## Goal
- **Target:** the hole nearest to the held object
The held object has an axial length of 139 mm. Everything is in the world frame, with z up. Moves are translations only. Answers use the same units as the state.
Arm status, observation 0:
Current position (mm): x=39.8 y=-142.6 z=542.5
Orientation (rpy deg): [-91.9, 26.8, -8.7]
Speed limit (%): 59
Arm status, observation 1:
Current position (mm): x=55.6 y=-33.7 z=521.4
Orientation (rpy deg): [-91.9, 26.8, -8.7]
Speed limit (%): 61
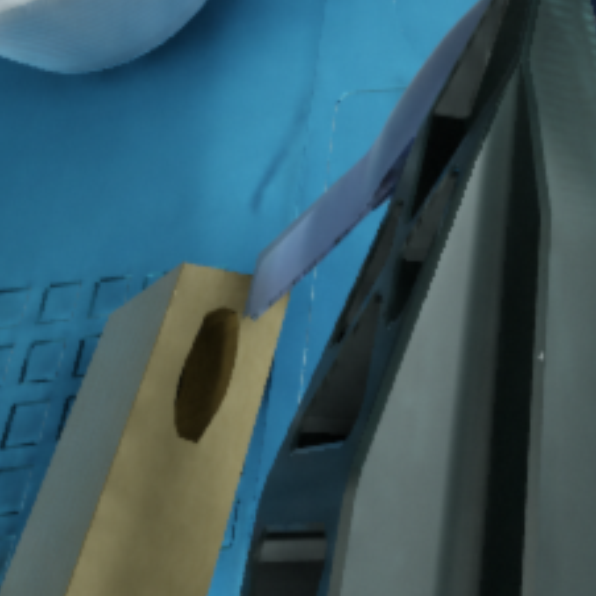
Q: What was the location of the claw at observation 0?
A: x=39.8 y=-142.6 z=542.5
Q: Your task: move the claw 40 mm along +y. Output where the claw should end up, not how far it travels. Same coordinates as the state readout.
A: x=55.6 y=6.3 z=521.4
